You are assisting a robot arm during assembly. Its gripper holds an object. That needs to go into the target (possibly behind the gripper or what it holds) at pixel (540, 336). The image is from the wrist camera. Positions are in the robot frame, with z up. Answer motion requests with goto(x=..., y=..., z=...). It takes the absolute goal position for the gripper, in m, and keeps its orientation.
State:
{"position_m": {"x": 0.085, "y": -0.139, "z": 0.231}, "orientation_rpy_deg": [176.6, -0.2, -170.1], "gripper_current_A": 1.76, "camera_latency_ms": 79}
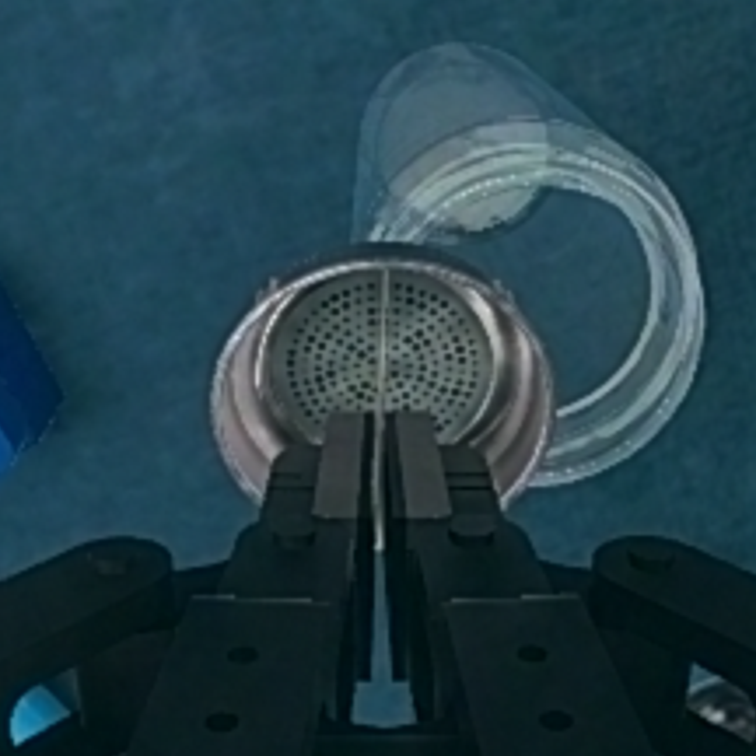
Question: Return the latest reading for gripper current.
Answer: 1.76 A
